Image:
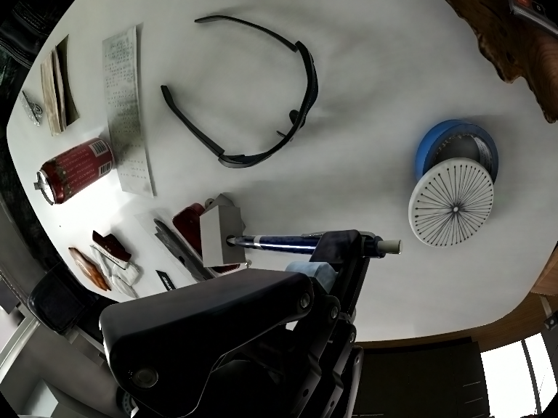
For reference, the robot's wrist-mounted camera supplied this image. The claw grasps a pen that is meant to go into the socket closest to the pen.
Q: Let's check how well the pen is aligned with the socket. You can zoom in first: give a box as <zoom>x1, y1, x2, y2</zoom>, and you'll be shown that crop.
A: <zoom>180, 200, 280, 300</zoom>
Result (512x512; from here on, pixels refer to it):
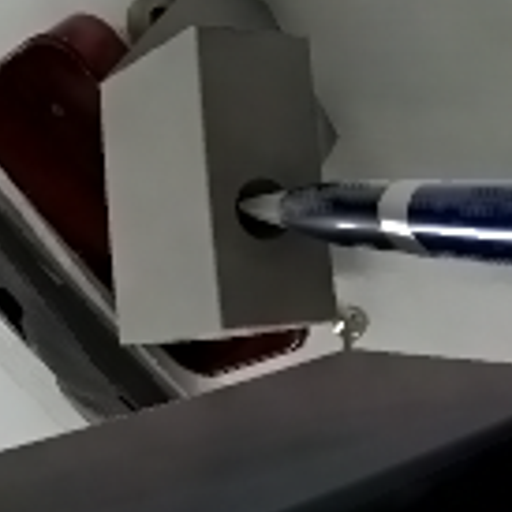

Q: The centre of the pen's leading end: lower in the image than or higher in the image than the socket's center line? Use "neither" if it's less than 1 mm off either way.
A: Higher

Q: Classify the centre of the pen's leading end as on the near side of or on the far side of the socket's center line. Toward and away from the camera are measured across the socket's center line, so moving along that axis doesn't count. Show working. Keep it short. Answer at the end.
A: Leading end at (243, 206), socket at (264, 209)
Gap along the axis ≈ 2.2 mm
Pushed straight in, it lands at (237, 208)
Its miss has a component of 25.4 px to the near side
Scale that way ≈ 4.88 px/mm
Offset = 25.4 / 4.88 = 5.2 mm
Answer: Near side

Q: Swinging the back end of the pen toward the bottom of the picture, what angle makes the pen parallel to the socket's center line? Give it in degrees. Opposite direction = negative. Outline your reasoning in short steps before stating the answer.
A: Leading end at (243, 206)
50 mm back along its center line: (429, 218)
If it were straight, that would be at (417, 149)
The difference has a component of 69.4 px toward the bottom of the picture
At about 7.21 px/mm, that's 69.4 / 7.21 = 9.6 mm
Its back end leans asin(9.6 / 50) = 11° that way, so its leading end points toward the top of the picture
Answer: -11

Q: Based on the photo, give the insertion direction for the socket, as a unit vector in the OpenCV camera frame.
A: [-0.66, 0.26, 0.70]

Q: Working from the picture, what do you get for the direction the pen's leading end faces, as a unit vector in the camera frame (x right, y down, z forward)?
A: [-0.69, 0.07, 0.72]

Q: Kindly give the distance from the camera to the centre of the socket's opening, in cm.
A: 21.0 cm

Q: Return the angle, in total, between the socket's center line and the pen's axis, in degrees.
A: 11°
